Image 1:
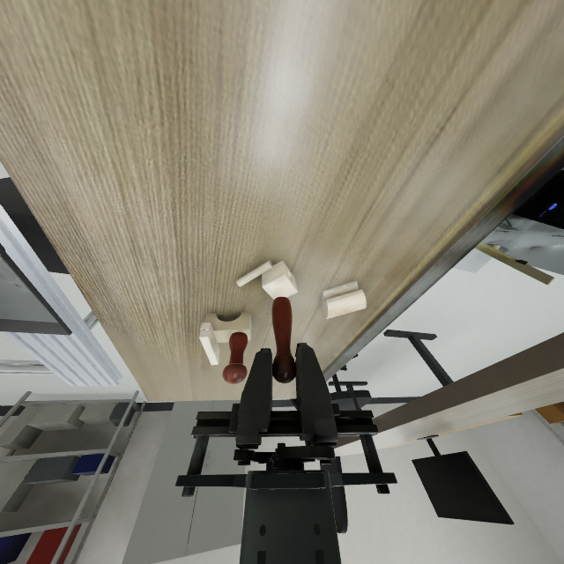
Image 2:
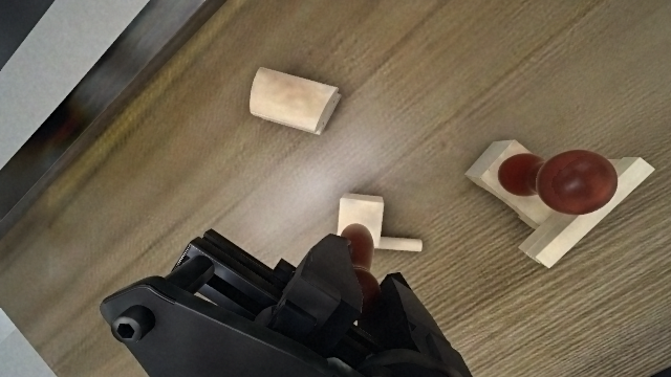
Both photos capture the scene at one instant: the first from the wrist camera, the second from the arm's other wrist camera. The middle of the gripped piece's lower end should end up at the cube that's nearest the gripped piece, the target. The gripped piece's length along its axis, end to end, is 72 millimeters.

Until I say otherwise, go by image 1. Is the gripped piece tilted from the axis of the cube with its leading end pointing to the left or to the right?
right
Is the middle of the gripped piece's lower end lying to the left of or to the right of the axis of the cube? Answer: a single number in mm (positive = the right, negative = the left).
-0.6
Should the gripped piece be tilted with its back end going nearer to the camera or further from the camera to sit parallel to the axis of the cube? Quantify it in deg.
nearer, 0.8°
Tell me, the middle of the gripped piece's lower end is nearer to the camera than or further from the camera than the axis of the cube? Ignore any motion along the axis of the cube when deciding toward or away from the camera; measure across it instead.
nearer
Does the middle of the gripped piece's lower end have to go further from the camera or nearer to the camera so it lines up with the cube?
further
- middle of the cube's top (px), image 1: (280, 290)
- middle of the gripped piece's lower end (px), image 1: (281, 302)
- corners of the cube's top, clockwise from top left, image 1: (261, 287), (285, 275), (298, 292), (276, 303)
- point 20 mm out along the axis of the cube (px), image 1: (282, 303)
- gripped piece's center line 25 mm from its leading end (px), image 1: (282, 323)
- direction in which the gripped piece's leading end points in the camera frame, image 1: [-0.03, -0.66, 0.75]
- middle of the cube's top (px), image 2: (359, 223)
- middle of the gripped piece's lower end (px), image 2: (356, 237)
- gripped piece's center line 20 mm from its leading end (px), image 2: (356, 249)
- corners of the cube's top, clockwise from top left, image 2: (339, 198), (384, 203), (379, 247), (336, 242)
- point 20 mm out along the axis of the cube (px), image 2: (358, 231)
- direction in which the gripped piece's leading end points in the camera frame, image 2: [0.07, -0.15, 0.99]
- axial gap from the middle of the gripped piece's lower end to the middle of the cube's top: 20.6 mm
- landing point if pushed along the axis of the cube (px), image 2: (357, 227)
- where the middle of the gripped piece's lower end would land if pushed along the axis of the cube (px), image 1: (279, 288)
